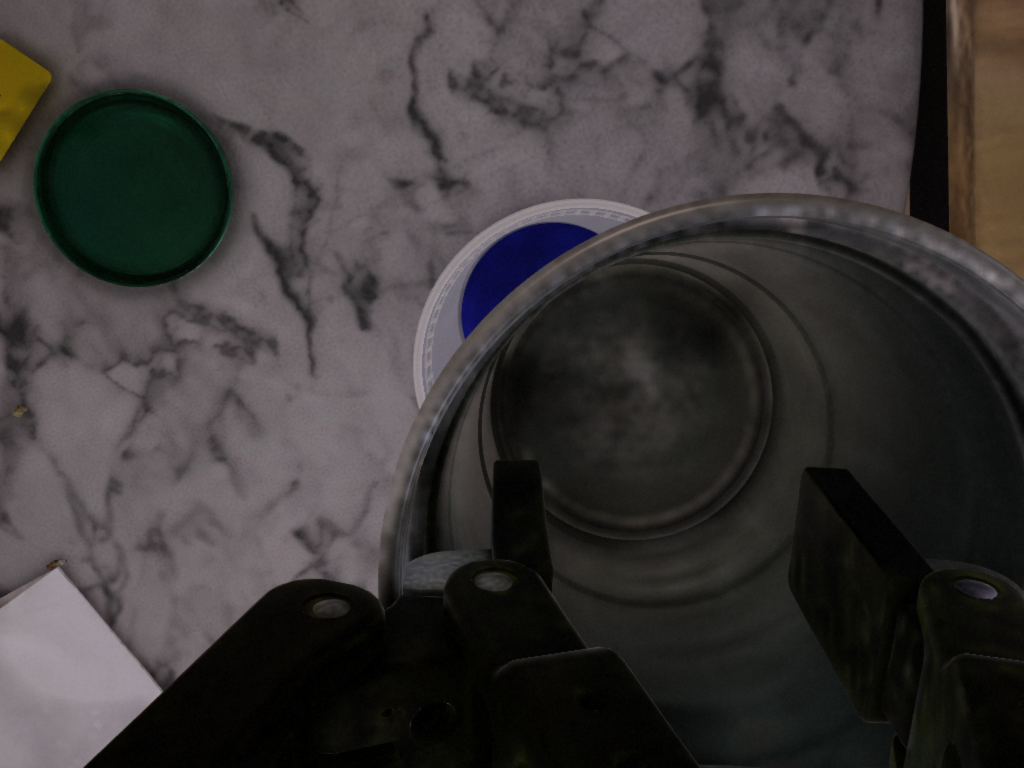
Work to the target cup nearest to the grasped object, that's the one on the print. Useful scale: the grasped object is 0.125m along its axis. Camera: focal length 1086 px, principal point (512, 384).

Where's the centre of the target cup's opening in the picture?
(581, 369)

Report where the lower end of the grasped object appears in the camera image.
(633, 401)

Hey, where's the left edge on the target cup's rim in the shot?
(420, 370)

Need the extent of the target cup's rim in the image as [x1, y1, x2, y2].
[423, 209, 738, 521]

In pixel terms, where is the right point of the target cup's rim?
(739, 367)

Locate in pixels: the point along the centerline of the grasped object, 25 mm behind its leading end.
(650, 425)

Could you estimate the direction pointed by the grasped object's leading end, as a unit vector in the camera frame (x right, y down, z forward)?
[-0.03, -0.18, 0.98]

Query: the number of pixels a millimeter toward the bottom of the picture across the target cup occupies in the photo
2.8

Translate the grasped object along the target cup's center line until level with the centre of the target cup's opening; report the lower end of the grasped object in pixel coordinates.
(579, 323)

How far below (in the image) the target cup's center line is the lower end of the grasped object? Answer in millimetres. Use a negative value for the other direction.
-15.9

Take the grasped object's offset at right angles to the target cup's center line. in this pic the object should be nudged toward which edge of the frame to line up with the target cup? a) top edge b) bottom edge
b

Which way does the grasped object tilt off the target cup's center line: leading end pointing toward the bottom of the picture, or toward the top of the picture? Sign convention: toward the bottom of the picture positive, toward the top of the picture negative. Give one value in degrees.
1

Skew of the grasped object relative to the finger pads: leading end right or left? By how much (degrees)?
1° right

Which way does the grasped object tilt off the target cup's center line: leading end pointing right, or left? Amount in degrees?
1° right

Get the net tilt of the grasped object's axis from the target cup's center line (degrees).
2
